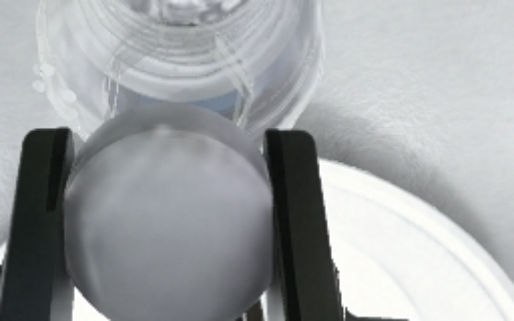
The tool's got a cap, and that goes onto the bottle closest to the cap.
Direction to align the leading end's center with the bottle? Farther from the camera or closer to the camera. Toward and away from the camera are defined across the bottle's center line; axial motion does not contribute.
closer
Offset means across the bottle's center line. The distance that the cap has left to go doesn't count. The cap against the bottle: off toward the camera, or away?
away
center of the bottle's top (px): (175, 110)
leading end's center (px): (170, 199)
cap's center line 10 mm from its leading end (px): (169, 230)
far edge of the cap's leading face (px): (165, 296)
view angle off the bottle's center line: 19°
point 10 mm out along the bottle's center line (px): (174, 132)
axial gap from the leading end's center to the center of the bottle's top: 18.7 mm
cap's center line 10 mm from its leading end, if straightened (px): (168, 231)
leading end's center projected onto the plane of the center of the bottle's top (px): (172, 150)
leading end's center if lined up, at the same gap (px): (174, 154)
